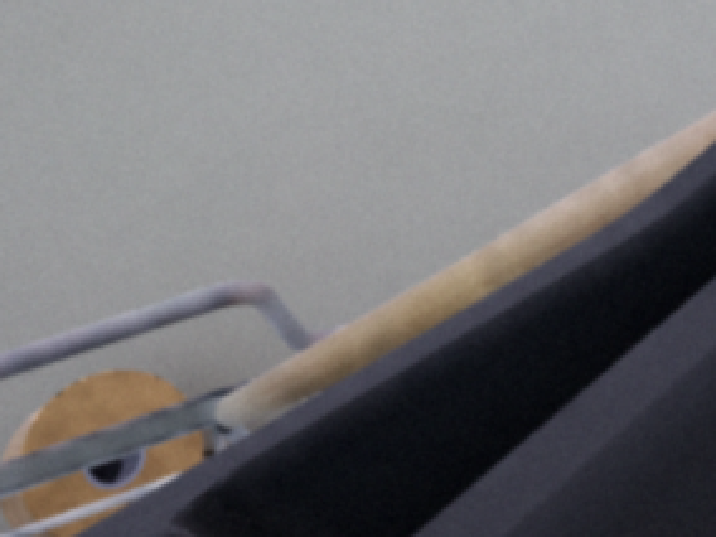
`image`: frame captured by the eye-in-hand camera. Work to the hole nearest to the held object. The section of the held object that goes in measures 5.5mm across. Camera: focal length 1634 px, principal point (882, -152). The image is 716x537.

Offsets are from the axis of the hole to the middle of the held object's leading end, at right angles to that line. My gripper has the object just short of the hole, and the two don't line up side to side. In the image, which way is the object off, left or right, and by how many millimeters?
Right, 1 mm
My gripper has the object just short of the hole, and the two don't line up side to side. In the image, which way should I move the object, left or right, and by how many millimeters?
Left, 1 mm
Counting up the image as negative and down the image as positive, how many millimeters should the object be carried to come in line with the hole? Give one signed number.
-1 mm
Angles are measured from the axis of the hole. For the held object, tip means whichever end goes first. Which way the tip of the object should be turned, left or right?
It should be turned to the right.
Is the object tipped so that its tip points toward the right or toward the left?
Its tip points toward the left.
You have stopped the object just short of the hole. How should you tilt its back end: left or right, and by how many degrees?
Left, 3.5°
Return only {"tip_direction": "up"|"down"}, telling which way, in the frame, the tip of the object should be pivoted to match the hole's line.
{"tip_direction": "up"}
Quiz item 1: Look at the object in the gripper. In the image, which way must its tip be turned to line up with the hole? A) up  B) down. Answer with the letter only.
A
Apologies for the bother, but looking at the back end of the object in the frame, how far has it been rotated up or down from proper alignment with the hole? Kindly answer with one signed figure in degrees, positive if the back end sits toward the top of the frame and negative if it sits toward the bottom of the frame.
+2.6°
